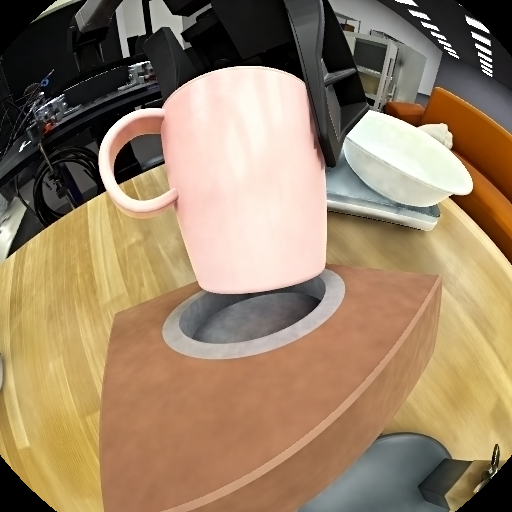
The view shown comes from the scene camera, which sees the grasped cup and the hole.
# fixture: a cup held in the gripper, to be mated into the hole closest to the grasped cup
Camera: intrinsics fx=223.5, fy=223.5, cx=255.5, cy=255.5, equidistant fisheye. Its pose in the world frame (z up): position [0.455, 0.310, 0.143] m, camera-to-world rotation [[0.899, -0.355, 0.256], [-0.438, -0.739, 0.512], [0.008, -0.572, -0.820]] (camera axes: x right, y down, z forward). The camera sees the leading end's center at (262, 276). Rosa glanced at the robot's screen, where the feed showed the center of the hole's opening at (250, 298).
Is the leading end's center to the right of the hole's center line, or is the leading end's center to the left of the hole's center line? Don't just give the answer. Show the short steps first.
Leading end at (262, 276), hole at (250, 298)
Gap along the axis ≈ 4.7 mm
Pushed straight in, it lands at (265, 287)
Its miss has a component of 17.5 px right
Scale that way ≈ 2.69 px/mm
Offset = 17.5 / 2.69 = 6.5 mm
So: right

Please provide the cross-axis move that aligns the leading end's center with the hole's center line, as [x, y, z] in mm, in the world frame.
[-7.9, -3.1, 3.6]

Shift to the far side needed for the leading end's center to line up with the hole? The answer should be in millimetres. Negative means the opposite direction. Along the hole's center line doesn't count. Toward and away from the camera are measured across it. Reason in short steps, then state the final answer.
Leading end at (262, 276), hole at (250, 298)
Gap along the axis ≈ 4.7 mm
Pushed straight in, it lands at (265, 287)
Its miss has a component of 6.3 px to the far side
Scale that way ≈ 0.98 px/mm
Offset = 6.3 / 0.98 = 6.4 mm
So: -6.4

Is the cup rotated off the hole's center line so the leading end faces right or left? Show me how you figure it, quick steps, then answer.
Leading end at (262, 276)
50 mm back along its center line: (242, 149)
If it were straight, that would be at (227, 147)
The difference has a component of 14.9 px right
At about 2.66 px/mm, that's 14.9 / 2.66 = 5.6 mm
Its rear end leans asin(5.6 / 50) = 6° that way, so its leading end points left
So: left

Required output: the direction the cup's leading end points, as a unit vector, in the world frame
[-0.19, -0.74, -0.64]

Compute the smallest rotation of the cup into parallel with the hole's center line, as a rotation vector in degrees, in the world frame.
[5, -6, 5]

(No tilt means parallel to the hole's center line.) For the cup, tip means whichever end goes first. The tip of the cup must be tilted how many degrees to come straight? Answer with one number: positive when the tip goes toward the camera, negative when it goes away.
-6°

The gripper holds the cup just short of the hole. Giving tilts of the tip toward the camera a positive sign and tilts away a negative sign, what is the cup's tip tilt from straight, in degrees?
+6°
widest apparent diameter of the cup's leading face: 126 px
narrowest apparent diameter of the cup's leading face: 26 px
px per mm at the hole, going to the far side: 1.1
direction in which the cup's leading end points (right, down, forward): [0.15, 0.98, 0.10]
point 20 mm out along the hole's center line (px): (234, 245)
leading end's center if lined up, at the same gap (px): (246, 286)
